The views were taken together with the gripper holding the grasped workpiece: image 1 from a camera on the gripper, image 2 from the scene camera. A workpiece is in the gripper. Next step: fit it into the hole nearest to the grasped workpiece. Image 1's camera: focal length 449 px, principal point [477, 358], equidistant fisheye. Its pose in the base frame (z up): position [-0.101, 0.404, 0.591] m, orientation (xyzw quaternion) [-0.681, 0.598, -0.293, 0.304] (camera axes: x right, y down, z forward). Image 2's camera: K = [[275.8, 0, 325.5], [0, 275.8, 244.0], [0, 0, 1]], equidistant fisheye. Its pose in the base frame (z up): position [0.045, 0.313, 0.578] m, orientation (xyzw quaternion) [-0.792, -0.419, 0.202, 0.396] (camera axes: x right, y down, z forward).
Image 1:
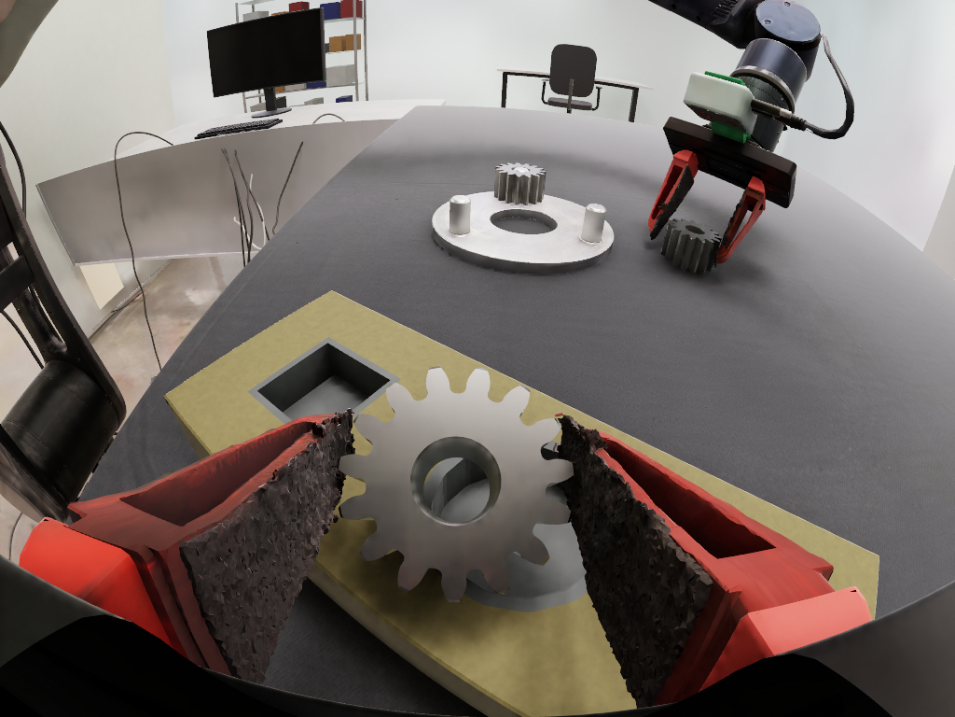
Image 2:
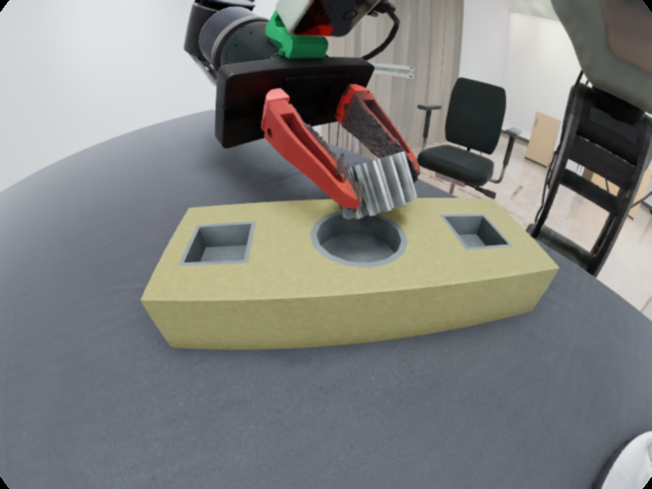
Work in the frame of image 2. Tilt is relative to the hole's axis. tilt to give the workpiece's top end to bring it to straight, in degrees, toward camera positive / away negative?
+19°
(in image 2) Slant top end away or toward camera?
toward
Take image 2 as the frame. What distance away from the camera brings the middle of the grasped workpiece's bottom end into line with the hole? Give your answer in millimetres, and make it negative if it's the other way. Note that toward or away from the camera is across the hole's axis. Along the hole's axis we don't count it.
-13
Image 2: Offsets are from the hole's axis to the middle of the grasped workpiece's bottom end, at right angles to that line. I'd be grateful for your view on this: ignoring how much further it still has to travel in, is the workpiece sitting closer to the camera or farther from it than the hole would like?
farther
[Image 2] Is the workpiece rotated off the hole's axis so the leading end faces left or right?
Right
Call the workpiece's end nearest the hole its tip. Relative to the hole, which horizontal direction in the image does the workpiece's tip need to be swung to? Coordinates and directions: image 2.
Left
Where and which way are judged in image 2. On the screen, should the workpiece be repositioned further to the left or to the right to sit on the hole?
It should be repositioned further to the left.
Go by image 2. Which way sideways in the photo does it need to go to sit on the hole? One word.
left
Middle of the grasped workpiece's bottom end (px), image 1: [456, 490]
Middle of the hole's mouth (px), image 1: [522, 512]
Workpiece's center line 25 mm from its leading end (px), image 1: [455, 480]
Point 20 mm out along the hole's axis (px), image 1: [532, 465]
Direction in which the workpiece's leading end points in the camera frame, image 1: [-0.04, 0.35, 0.94]
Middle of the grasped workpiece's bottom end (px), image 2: [380, 206]
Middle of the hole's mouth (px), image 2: [359, 234]
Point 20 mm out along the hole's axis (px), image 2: [362, 201]
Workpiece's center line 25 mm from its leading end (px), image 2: [366, 162]
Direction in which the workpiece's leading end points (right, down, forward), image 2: [0.32, 0.92, 0.24]
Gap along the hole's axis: 11 mm
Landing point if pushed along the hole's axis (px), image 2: [377, 223]
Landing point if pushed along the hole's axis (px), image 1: [456, 514]
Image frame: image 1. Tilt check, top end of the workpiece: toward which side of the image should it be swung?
Left
